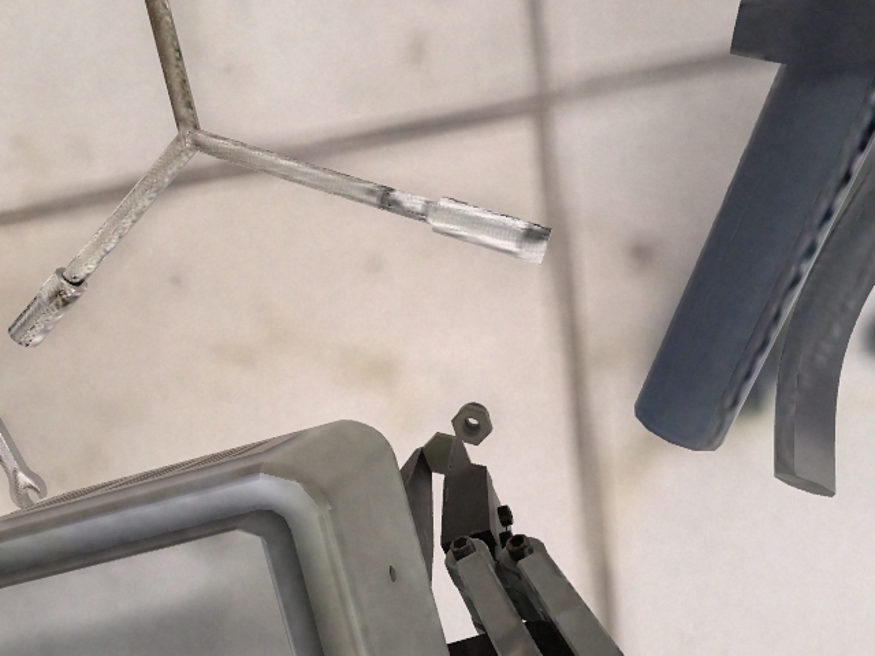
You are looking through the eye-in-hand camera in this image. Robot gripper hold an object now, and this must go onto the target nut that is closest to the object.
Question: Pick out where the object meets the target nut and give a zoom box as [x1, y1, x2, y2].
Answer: [390, 370, 530, 510]
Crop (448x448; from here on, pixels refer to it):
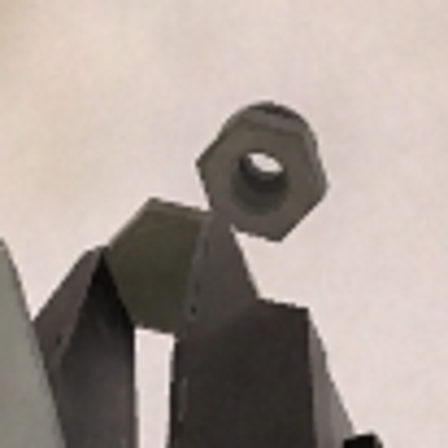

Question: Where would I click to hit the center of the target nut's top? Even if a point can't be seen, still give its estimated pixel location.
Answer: (257, 181)

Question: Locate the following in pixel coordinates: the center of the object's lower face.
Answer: (174, 259)

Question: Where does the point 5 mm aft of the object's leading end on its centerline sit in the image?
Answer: (169, 278)

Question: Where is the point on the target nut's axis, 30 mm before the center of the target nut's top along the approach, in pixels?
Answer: (206, 265)

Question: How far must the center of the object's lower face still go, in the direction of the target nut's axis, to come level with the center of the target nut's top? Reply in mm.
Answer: 29.9 mm

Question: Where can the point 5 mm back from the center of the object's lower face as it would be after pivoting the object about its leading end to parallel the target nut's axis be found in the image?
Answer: (163, 276)

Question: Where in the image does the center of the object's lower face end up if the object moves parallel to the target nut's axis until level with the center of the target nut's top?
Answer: (228, 177)

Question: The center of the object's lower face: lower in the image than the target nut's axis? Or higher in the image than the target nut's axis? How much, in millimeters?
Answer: Higher, 0.3 mm

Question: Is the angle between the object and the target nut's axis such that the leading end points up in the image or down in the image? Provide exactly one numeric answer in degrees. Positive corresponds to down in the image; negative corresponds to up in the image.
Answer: -3

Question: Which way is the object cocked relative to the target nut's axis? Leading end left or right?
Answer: Left

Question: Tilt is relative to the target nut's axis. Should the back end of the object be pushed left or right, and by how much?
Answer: Left, 8°
